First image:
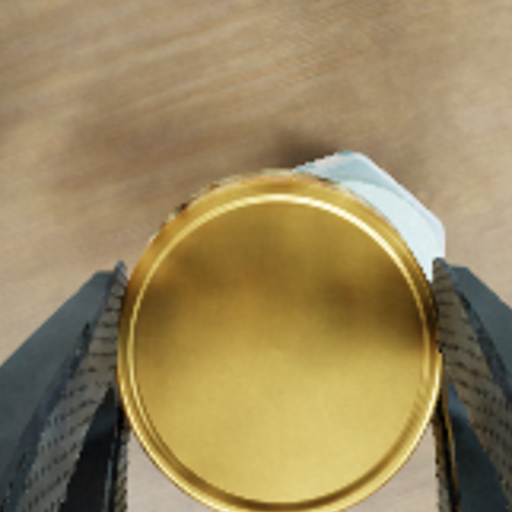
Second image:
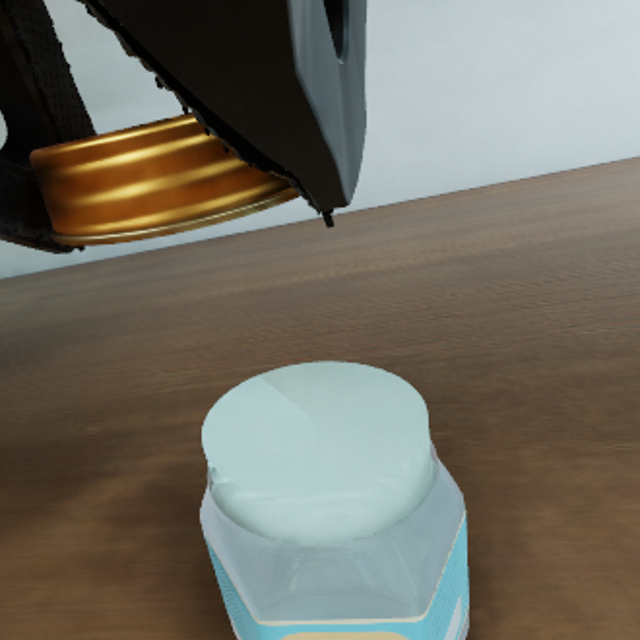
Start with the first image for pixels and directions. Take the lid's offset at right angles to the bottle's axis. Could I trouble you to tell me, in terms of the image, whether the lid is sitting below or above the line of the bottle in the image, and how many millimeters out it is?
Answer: Above, 1.1 mm
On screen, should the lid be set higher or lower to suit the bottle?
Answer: lower
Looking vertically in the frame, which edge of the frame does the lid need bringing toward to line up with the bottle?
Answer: The bottom edge
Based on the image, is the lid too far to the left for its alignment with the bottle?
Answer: Yes
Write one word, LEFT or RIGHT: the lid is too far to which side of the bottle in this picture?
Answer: LEFT
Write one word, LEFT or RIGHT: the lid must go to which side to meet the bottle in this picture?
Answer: RIGHT
